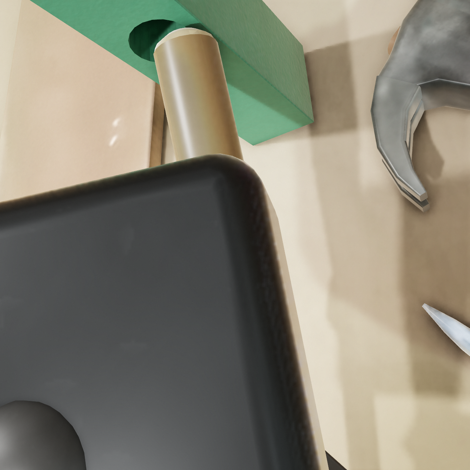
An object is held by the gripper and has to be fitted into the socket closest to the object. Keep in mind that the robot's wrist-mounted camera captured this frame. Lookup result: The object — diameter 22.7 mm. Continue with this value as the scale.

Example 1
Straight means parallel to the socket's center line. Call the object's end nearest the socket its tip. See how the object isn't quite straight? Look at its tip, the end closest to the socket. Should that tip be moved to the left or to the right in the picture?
Right

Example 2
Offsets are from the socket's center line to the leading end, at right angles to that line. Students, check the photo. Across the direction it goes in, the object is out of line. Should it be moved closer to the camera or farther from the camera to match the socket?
Farther

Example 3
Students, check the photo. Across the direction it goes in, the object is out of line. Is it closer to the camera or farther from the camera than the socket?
Closer

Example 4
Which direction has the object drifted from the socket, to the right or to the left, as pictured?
It has drifted to the right.

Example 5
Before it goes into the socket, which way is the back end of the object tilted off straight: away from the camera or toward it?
The back end is tilted 13° away from the camera.
